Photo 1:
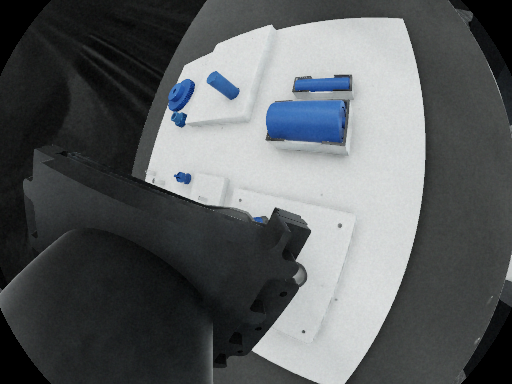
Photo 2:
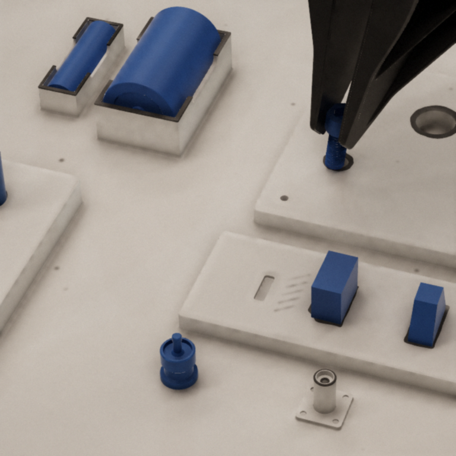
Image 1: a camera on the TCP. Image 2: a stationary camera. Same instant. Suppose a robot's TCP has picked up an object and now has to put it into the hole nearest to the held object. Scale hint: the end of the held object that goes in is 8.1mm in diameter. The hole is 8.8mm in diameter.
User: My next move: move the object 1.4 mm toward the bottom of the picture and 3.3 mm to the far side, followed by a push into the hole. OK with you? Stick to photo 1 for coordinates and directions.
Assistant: No. That move goes the wrong way. Swing the object's back end 6° toward the top of the picture and 3° to the near side, pivoting on its leading end. Shift the object 1.4 mm toward the bottom of the picture and 3.3 mm to the near side. Then guide it straight in.
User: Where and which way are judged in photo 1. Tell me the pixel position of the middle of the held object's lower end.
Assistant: (258, 221)
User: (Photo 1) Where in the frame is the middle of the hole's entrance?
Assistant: (262, 223)
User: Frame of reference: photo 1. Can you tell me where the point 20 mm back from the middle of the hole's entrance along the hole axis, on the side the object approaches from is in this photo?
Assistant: (249, 223)
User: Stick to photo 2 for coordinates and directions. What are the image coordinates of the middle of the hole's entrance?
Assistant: (338, 161)
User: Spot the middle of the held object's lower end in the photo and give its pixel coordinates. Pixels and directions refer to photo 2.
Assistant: (334, 164)
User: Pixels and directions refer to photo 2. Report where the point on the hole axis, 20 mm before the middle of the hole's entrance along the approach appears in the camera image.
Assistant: (338, 124)
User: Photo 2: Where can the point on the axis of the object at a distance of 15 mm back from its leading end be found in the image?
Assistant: (338, 138)
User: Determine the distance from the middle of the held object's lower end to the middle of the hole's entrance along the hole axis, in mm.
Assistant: 1.1
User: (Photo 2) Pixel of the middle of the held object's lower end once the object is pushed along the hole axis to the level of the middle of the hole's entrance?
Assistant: (334, 166)
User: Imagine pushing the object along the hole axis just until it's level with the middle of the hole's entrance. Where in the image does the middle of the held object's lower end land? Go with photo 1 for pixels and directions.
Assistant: (259, 221)
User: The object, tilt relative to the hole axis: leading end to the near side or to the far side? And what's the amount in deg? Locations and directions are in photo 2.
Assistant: 3° to the far side
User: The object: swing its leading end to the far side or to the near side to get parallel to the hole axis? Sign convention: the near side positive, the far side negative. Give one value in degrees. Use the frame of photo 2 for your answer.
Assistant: 3
